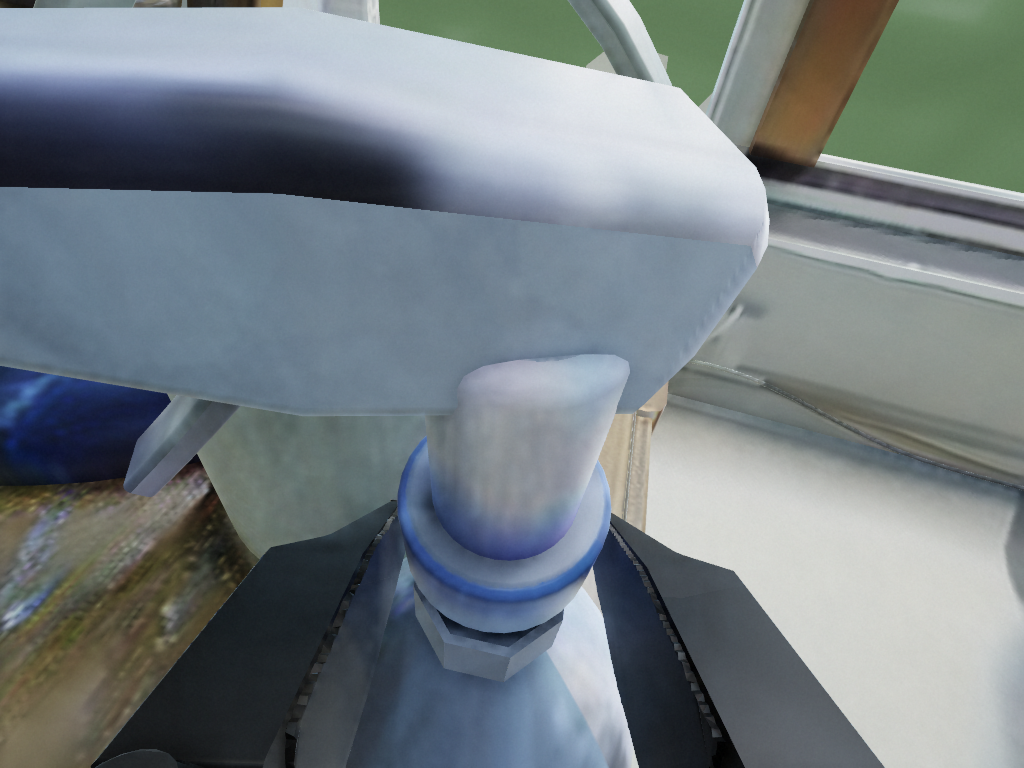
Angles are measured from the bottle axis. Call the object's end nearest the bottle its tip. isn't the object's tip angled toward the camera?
no
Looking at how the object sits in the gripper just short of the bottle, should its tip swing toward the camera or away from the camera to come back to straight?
Its tip should swing 6° toward the camera.
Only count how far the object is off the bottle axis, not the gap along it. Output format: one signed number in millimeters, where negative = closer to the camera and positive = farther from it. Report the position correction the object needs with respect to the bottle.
-6
